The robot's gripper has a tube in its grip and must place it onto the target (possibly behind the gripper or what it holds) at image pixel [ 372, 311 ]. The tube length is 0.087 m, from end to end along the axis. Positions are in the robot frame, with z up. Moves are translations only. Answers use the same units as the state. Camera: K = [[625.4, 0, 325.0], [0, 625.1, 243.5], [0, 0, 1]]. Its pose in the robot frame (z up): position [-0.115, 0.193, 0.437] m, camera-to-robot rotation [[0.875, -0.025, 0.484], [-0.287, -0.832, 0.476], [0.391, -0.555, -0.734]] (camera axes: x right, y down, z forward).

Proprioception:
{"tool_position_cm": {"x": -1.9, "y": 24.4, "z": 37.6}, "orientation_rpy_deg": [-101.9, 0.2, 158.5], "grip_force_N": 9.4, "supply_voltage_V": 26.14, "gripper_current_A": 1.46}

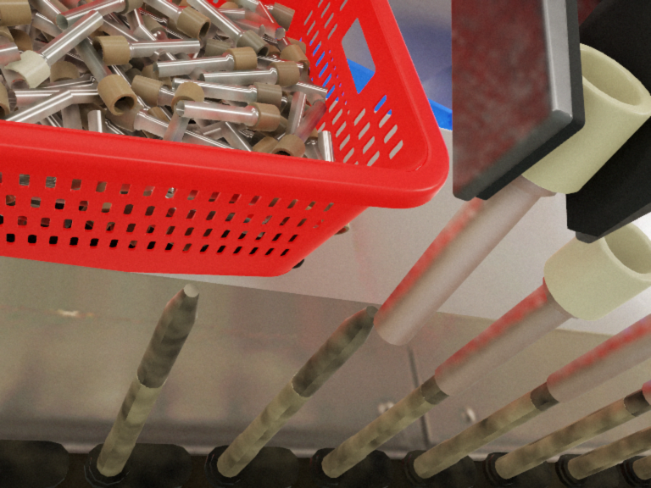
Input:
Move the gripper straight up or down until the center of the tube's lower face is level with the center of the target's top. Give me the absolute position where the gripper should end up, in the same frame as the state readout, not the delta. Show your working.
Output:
Now at {"x": -1.9, "y": 24.4, "z": 37.6}
Move by {"x": 0.0, "y": 0.0, "z": -0.1}
x: -1.9 + 0.0 = -1.9
y: 24.4 + 0.0 = 24.4
z: 37.6 - 0.1 = 37.5
Answer: {"x": -1.9, "y": 24.4, "z": 37.5}
